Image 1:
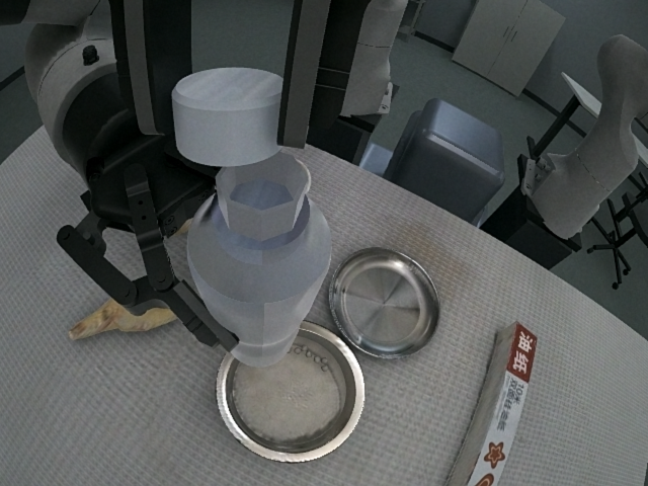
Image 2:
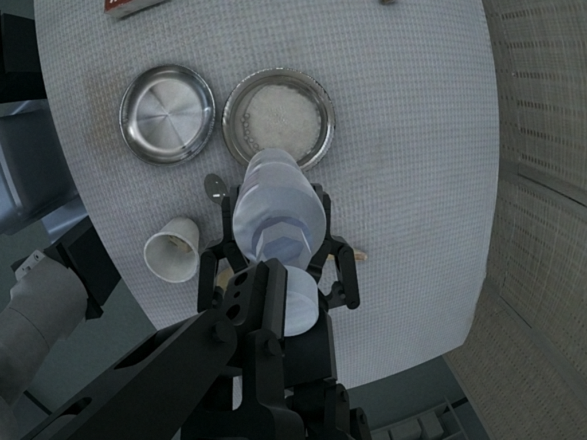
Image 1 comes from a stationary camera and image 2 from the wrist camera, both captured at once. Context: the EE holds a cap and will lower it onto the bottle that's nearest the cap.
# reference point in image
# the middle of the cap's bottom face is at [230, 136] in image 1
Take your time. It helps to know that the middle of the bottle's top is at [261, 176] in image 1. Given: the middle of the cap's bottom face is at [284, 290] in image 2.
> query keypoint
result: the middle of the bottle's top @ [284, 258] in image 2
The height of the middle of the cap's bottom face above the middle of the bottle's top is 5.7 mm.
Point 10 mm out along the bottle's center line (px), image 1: [263, 150]
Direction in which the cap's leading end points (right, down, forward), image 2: [0.03, -0.52, 0.86]
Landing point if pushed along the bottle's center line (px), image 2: [283, 282]
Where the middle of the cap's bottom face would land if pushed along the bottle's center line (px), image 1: [231, 151]
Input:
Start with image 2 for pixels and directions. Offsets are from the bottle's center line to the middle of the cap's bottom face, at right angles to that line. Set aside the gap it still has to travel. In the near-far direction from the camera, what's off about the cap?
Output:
It's too far from the camera.
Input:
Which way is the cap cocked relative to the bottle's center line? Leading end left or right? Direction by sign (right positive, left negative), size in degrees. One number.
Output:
8
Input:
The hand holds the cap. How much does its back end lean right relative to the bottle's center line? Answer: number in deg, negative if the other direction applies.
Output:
-8
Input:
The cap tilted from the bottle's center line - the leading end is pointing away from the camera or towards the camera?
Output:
Towards
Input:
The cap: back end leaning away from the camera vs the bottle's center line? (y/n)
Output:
Yes
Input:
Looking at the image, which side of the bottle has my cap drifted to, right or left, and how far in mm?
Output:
Left, 2.0 mm
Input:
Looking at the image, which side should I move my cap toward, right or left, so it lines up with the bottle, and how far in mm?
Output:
Right, 2.0 mm
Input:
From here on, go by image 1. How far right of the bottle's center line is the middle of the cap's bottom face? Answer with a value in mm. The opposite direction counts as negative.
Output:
-8.8
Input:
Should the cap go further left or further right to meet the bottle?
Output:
right
